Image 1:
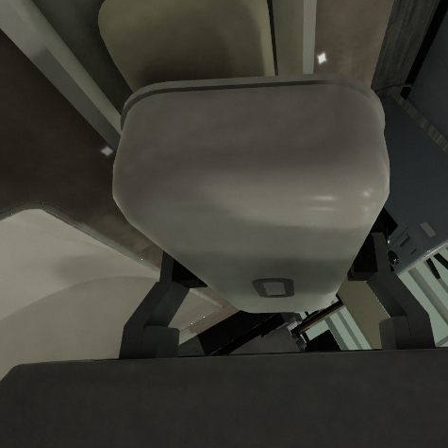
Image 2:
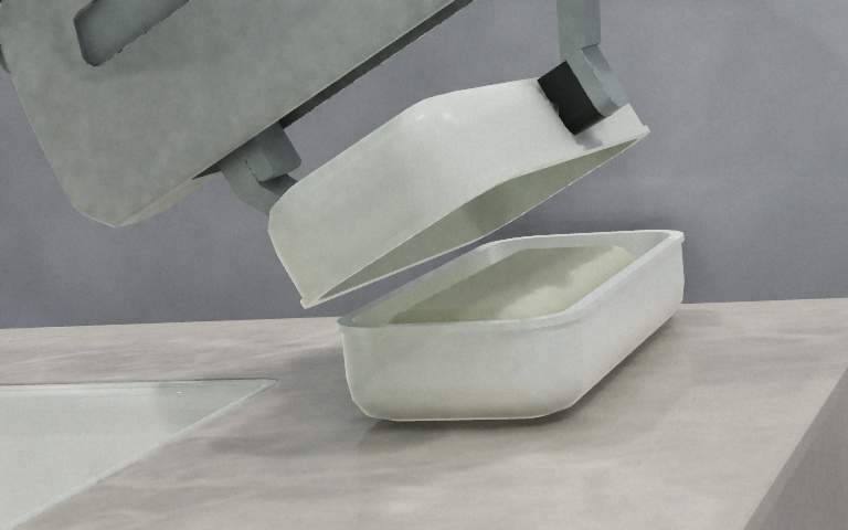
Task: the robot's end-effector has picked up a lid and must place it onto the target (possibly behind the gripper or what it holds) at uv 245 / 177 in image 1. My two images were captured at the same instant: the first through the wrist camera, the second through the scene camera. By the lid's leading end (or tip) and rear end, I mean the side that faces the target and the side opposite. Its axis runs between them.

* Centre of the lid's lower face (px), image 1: x=274, y=229
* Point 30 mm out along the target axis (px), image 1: x=279, y=234
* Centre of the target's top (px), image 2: x=513, y=274
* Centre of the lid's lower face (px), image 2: x=493, y=211
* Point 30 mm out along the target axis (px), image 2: x=504, y=168
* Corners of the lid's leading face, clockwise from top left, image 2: x=282, y=318, x=503, y=176, x=661, y=127, x=487, y=237
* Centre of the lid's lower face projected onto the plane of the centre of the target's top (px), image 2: x=500, y=285
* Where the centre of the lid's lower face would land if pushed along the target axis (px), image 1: x=254, y=195
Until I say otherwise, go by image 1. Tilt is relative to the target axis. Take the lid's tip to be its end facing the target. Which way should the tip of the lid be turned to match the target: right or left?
Left
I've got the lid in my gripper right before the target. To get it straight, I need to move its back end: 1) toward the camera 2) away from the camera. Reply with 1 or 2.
2
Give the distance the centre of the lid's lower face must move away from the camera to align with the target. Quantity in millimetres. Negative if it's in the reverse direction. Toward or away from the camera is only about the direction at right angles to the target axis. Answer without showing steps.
-17.4
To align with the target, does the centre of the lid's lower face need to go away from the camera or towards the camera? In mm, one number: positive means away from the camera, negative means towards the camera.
-17.4
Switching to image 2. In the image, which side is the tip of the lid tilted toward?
Right
